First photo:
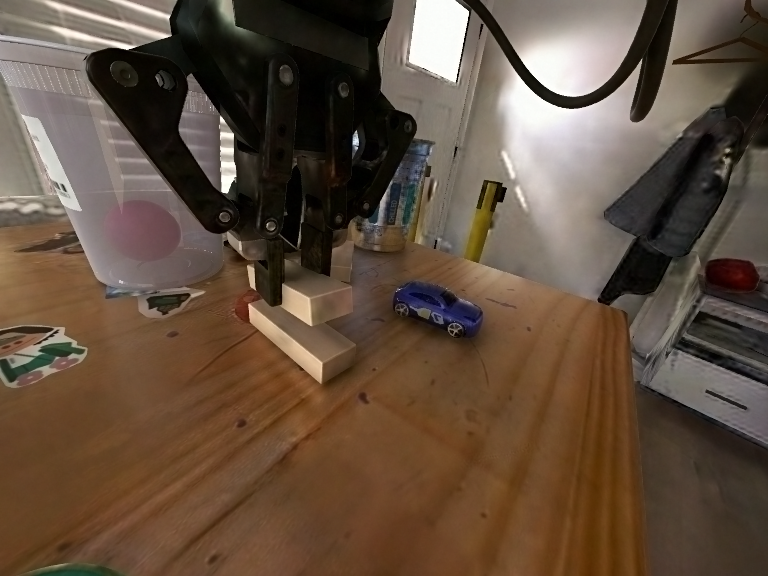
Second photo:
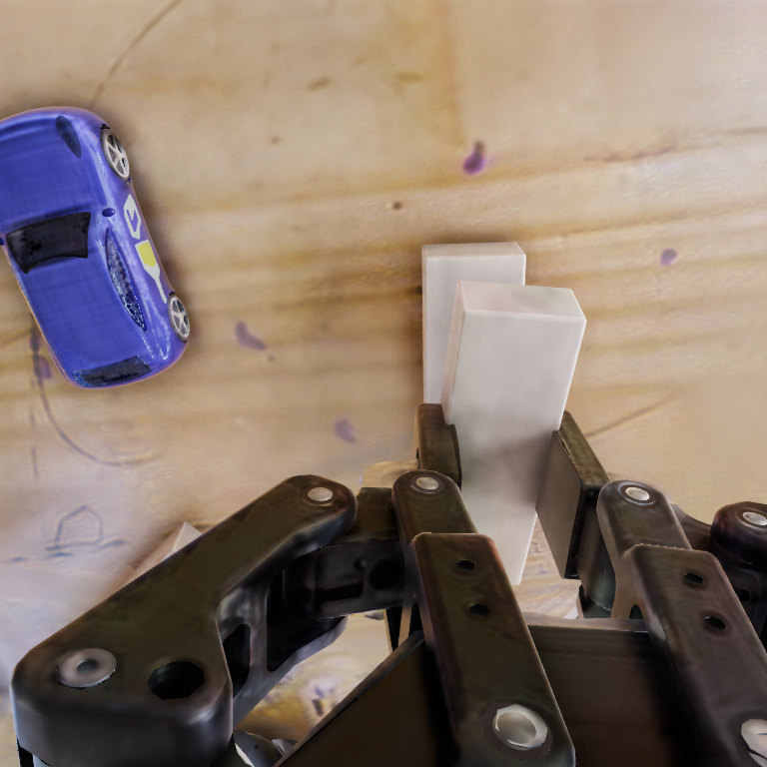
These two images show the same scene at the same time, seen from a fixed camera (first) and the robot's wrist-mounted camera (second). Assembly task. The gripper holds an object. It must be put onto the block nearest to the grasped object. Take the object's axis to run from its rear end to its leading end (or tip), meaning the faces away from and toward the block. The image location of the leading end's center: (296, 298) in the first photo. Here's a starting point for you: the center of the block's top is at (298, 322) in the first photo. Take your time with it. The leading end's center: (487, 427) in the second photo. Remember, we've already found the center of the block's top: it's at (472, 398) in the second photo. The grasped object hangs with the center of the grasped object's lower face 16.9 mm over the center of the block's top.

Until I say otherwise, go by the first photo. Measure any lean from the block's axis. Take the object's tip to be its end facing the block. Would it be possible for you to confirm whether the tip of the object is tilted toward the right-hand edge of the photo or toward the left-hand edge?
It is tilted toward the right-hand edge.

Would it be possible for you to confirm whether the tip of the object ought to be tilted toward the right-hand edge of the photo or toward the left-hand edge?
It ought to be tilted toward the left-hand edge.

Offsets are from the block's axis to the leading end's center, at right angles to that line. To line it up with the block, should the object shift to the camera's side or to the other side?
the other side

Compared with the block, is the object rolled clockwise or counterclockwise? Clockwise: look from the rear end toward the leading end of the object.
Clockwise

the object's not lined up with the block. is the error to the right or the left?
to the left

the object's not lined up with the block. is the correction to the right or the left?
to the right

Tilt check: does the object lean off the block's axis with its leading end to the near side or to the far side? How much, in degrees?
8.2 deg to the near side

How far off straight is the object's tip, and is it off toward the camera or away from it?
8.2°, toward the camera
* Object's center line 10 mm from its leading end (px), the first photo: (294, 282)
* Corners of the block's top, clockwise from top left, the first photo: (247, 303), (282, 292), (357, 344), (321, 363)
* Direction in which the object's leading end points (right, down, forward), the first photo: [0.00, 0.94, 0.34]
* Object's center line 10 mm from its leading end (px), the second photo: (492, 453)
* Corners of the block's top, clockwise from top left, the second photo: (422, 257), (528, 254), (515, 520), (425, 522)
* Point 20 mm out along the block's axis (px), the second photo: (481, 433)
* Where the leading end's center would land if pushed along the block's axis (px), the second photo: (479, 398)
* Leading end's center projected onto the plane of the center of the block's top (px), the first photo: (296, 323)
